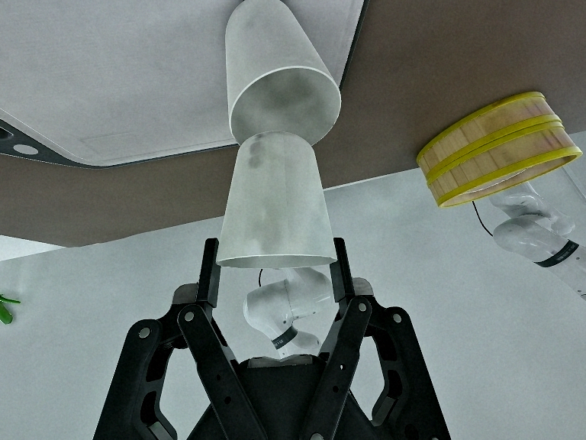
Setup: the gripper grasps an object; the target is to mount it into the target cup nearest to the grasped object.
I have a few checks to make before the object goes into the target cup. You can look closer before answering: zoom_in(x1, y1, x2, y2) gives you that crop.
zoom_in(170, 0, 450, 280)
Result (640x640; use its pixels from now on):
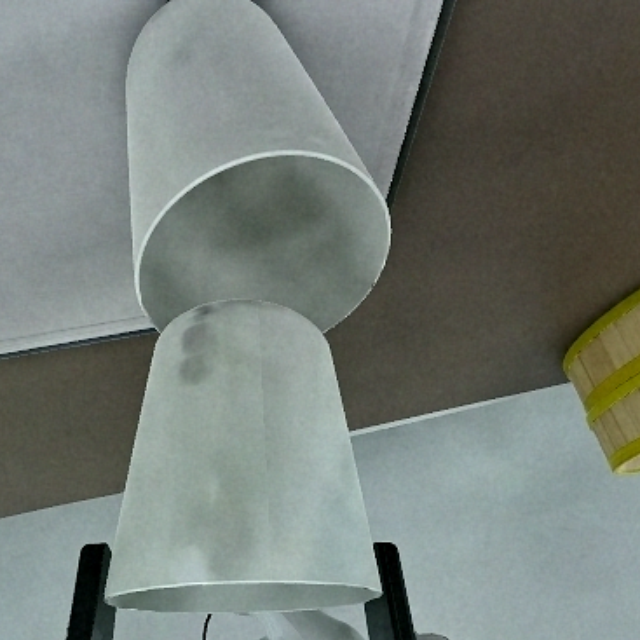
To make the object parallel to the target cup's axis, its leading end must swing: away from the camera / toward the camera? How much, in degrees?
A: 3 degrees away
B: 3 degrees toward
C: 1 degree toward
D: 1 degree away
B
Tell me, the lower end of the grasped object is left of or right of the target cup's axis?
left
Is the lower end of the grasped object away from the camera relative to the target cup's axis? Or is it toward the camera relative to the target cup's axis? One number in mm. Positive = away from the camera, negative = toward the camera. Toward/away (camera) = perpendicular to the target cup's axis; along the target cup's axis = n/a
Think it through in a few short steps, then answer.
Leading end at (243, 351), target cup at (266, 278)
Gap along the axis ≈ 8.0 mm
Pushed straight in, it lands at (238, 332)
Its miss has a component of 42.3 px away from the camera
Scale that way ≈ 2.09 px/mm
Offset = 42.3 / 2.09 = 20.2 mm
=> 20.2
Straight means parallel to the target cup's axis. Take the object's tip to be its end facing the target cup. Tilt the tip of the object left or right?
Left
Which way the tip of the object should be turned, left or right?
It should be turned to the left.
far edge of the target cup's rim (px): (281, 348)
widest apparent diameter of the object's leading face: 161 px
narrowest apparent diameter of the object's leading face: 98 px
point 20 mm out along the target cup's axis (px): (283, 334)
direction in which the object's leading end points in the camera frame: [-0.03, -0.95, 0.30]
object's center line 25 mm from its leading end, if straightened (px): (261, 417)
